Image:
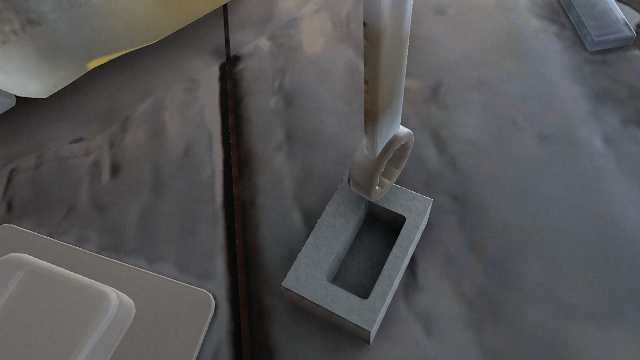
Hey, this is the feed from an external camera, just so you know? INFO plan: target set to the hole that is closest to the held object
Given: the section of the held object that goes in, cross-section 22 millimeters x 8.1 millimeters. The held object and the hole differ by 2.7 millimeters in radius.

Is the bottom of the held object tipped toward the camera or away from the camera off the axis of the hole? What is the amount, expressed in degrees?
0°
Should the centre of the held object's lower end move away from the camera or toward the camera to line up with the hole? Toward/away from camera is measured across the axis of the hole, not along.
toward
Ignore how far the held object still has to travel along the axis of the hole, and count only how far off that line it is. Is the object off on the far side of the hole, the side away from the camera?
Yes
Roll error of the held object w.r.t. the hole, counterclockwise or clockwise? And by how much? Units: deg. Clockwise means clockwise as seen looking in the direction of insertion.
clockwise, 9°
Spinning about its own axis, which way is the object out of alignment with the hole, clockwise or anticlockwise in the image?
It's out clockwise.
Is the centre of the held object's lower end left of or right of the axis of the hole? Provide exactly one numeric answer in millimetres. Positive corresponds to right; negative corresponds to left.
3.5
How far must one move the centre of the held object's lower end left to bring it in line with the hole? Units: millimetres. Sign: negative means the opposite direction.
3.5
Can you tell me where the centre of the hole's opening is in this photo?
(366, 247)
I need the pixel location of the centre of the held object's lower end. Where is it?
(379, 181)
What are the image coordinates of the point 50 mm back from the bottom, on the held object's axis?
(383, 58)
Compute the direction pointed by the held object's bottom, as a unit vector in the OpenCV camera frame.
[0.10, 0.51, 0.85]
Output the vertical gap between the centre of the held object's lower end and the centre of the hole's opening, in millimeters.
1.9 mm
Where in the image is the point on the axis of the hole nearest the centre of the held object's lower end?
(366, 244)
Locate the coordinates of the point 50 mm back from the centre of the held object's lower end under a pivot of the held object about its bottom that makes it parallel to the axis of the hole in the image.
(385, 59)
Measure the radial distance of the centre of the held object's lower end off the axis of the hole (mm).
20.7 mm
